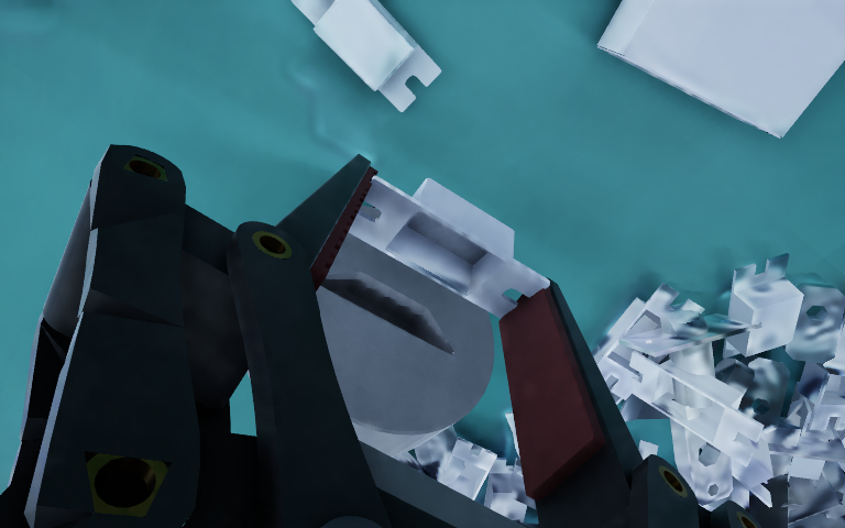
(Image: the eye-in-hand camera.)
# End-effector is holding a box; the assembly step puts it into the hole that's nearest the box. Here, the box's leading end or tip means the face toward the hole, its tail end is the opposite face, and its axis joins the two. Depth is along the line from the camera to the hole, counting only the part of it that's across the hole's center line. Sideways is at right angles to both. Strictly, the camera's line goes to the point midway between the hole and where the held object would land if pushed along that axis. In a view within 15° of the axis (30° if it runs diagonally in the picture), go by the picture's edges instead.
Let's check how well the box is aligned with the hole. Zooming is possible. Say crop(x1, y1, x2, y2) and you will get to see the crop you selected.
crop(180, 110, 560, 490)
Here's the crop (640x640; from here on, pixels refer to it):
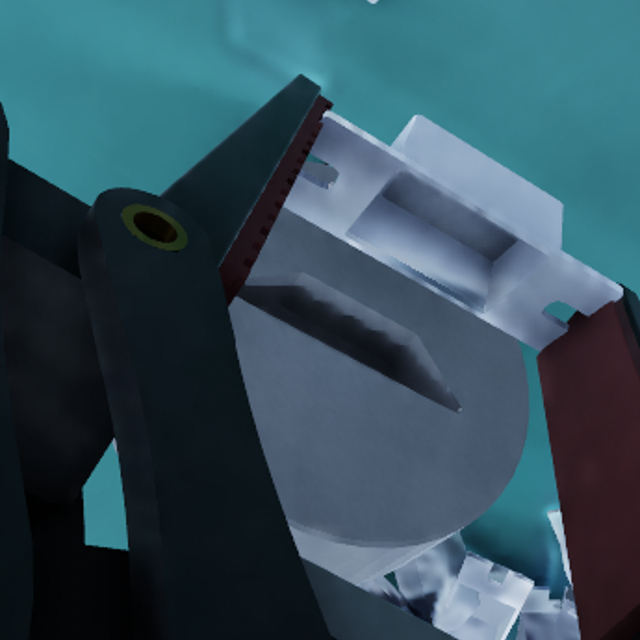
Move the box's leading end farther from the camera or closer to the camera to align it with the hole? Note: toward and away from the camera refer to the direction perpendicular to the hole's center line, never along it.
farther
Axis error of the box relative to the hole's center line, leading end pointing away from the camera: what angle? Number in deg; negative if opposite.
1
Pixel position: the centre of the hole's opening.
(353, 328)
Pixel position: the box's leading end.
(418, 254)
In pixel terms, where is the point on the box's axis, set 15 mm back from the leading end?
(459, 210)
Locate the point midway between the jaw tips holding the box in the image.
(441, 230)
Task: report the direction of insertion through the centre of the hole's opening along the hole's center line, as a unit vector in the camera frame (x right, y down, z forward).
[-0.50, 0.55, 0.67]
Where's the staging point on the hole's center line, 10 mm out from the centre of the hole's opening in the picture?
(373, 306)
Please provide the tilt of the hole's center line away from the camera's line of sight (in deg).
42
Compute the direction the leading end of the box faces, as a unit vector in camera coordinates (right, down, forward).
[-0.49, 0.54, 0.68]
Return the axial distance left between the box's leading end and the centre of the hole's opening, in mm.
36.3
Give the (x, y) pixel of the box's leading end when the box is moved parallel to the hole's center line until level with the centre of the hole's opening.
(336, 344)
